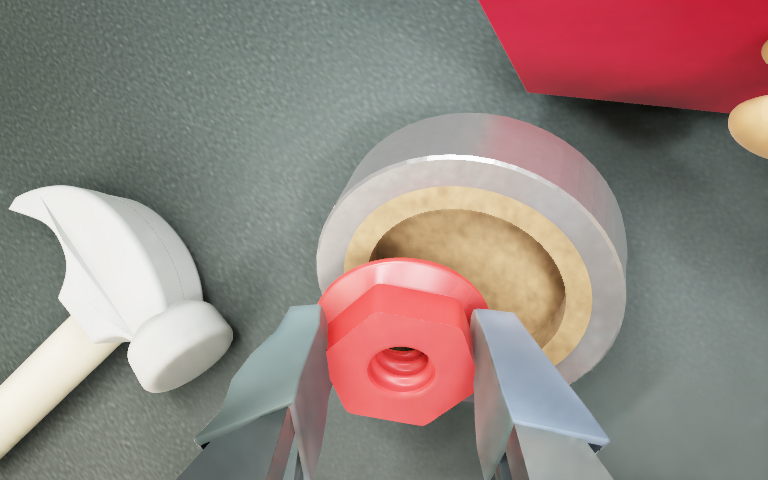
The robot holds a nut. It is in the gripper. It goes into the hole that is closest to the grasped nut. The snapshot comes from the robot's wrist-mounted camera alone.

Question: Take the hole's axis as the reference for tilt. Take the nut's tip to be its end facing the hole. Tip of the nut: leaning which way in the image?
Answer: Left

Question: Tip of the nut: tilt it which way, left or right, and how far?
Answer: 12.2° to the right

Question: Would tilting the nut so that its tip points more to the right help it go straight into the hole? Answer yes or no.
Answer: yes

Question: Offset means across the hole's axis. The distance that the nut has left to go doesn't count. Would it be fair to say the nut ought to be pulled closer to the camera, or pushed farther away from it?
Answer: pulled

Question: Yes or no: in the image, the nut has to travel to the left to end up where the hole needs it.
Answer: No

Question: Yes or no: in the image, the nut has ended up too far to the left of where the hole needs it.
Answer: Yes
